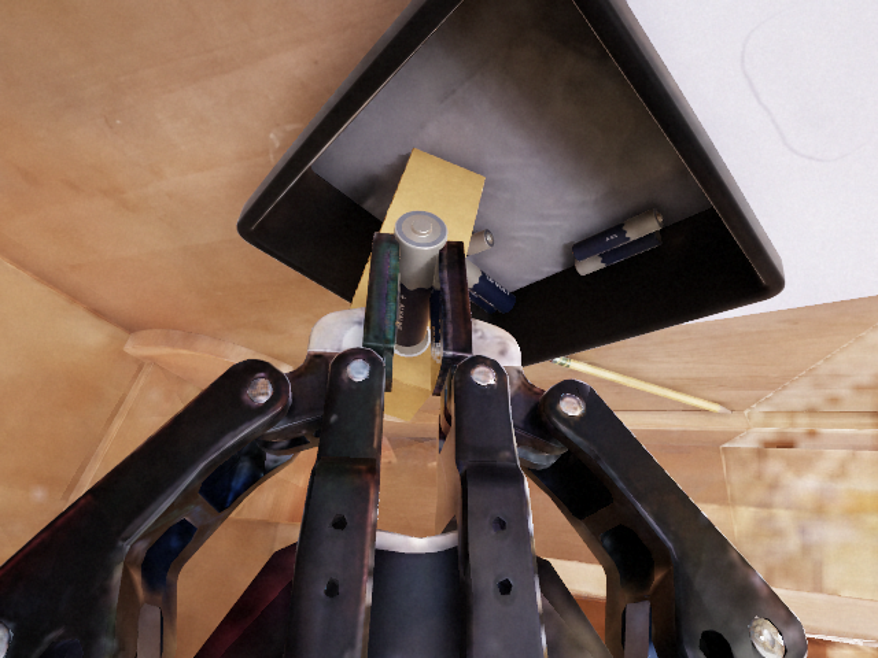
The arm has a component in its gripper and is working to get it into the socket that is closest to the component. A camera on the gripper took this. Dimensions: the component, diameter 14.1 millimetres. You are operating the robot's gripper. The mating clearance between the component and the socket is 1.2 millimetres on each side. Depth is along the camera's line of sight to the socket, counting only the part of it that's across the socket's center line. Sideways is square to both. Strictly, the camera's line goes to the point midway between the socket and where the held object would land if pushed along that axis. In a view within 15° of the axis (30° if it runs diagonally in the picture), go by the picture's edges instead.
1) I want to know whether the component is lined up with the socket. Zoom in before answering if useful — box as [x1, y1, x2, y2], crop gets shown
[330, 220, 480, 370]
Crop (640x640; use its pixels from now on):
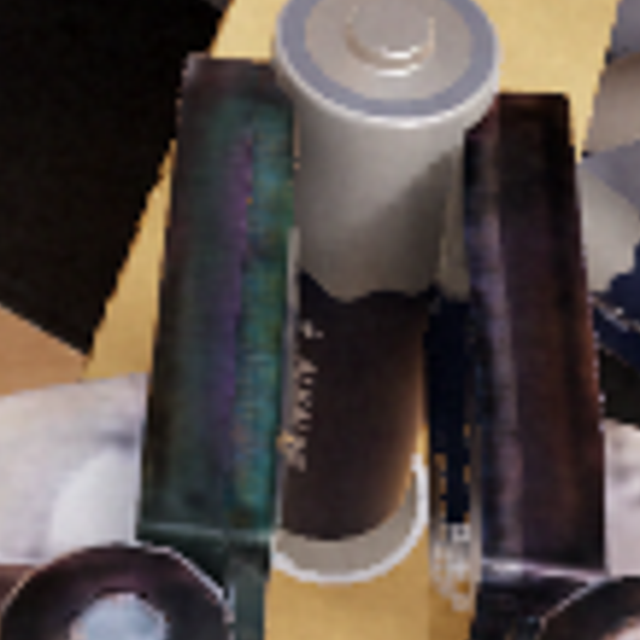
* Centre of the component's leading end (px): (324, 470)
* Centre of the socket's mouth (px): (324, 485)
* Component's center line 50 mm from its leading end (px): (390, 29)
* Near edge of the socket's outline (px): (284, 563)
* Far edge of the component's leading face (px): (357, 407)
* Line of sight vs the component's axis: 33 degrees
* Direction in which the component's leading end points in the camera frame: [-0.14, 0.54, 0.83]
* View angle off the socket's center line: 30 degrees
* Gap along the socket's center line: 2.4 mm
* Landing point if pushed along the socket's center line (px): (318, 483)
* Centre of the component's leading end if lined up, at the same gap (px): (330, 472)

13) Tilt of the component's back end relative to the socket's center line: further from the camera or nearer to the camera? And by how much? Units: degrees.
Further, 1 degree

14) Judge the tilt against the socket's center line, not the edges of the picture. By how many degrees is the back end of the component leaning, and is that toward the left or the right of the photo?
10°, toward the left.

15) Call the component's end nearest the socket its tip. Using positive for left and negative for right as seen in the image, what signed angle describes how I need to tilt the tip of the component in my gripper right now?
10°
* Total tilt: 10 degrees
